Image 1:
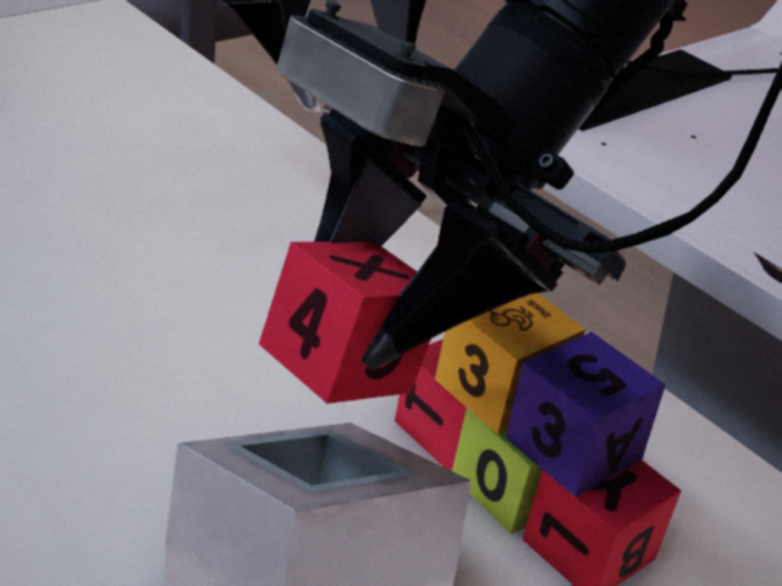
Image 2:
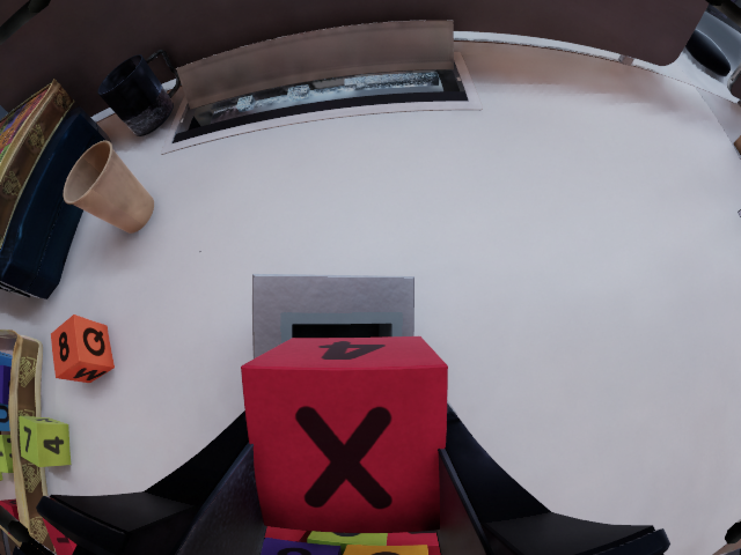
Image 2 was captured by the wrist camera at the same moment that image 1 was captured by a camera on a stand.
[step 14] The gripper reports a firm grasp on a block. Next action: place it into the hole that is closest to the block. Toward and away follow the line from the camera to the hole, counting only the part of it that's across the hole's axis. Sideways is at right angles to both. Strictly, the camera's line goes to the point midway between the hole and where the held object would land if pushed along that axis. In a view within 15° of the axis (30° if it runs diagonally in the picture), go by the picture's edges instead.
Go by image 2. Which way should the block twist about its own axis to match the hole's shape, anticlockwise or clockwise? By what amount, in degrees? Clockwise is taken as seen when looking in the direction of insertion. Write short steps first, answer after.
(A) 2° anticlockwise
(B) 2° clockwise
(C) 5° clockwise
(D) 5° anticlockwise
Across its leading end, its midline runs from (294, 398) to (421, 397)
Matched to the hole, that would run from (294, 397) to (421, 399)
So it's rolled about 2° anticlockwise
Final answer: B
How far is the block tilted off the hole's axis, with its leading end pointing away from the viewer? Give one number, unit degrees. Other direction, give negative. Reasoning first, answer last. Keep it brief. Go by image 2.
Leading end at (357, 399)
50 mm back along its center line: (345, 462)
If it were straight, that would be at (395, 460)
The difference has a component of 19.9 px toward the viewer
At about 3.28 px/mm, that's 19.9 / 3.28 = 6.1 mm
Its tail end leans asin(6.1 / 50) = 7° that way, so its leading end points away from the viewer
Final answer: +7
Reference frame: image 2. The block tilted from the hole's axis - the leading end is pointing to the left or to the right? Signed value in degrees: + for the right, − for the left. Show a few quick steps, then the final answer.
Leading end at (357, 399)
50 mm back along its center line: (345, 462)
If it were straight, that would be at (395, 460)
The difference has a component of 42.9 px to the left
At about 3.95 px/mm, that's 42.9 / 3.95 = 10.9 mm
Its tail end leans asin(10.9 / 50) = 13° that way, so its leading end points to the right
Final answer: +13
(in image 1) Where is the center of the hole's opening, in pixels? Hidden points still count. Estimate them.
(320, 458)
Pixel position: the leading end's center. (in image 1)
(334, 369)
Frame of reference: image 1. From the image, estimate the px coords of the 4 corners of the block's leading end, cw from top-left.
(257, 344), (342, 337), (411, 393), (326, 404)
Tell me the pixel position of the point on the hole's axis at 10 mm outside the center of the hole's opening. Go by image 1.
(323, 437)
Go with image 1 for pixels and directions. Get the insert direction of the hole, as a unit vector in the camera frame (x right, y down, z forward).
[-0.15, 0.97, 0.18]
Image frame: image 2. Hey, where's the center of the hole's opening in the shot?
(343, 373)
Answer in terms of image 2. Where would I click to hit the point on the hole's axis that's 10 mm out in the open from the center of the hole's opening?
(346, 378)
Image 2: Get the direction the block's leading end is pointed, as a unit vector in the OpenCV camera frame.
[0.02, 0.04, 1.00]
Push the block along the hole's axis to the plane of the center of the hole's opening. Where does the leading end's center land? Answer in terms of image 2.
(341, 373)
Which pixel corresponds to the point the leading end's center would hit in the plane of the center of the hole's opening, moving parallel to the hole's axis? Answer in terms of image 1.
(321, 458)
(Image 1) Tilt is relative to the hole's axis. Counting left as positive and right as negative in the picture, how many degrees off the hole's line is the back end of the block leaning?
-10°
